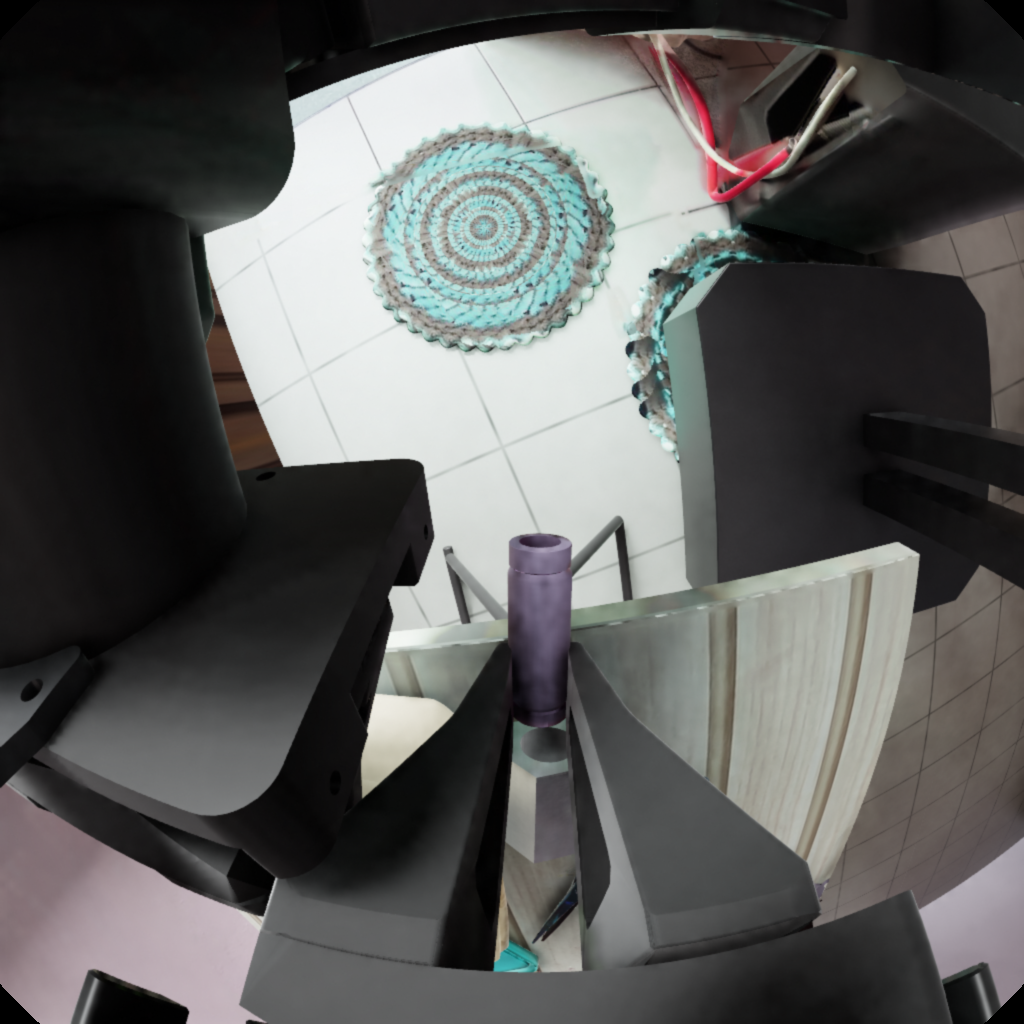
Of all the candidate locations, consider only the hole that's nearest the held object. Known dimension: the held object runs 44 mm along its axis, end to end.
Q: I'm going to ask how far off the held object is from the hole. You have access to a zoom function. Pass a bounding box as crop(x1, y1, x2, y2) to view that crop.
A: crop(340, 440, 750, 850)
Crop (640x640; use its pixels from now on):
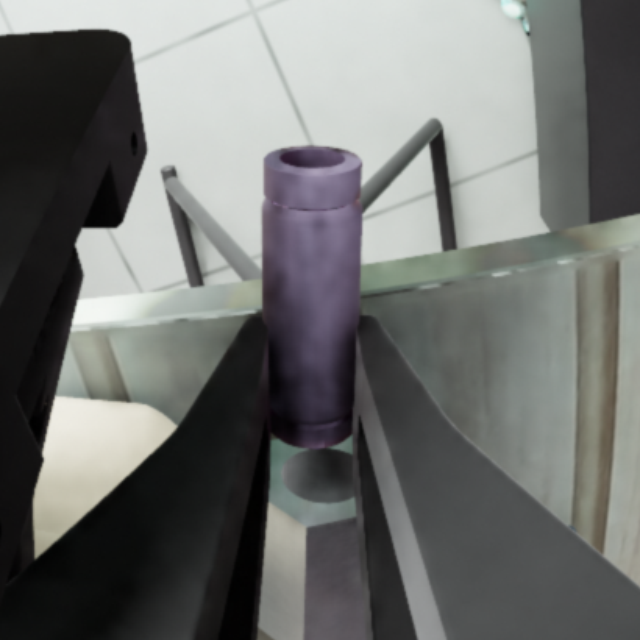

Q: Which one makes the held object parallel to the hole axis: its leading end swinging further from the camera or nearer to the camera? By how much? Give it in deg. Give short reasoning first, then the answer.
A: If it were straight, the held object would be seen about 51° from end-on
It's seen about 52° from end-on
Its rear end leans 52 - 51 = 1° further from the camera, so its leading end points nearer to the camera
Answer: 1 degree further

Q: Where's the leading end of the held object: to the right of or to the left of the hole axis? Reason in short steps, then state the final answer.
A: Leading end at (311, 424), hole at (325, 473)
Gap along the axis ≈ 15.3 mm
Pushed straight in, it lands at (309, 493)
Its miss has a component of 14.5 px to the left
Scale that way ≈ 5.92 px/mm
Offset = 14.5 / 5.92 = 2.4 mm
Answer: Left

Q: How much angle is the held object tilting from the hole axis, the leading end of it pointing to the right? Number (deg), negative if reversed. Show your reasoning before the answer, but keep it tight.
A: Leading end at (311, 424)
30 mm back along its center line: (312, 254)
If it were straight, that would be at (313, 255)
The difference has a component of 1.3 px to the left
At about 7.26 px/mm, that's 1.3 / 7.26 = 0.2 mm
Its rear end leans asin(0.2 / 30) = 0° that way
Answer: 0

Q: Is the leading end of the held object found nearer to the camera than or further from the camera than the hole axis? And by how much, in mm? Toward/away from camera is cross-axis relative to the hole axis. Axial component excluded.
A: 5.0 mm nearer

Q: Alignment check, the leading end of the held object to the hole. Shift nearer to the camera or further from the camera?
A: Further

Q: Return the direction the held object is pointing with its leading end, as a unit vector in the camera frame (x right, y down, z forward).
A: [0.02, 0.97, 0.25]

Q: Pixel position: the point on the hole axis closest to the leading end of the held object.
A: (327, 406)
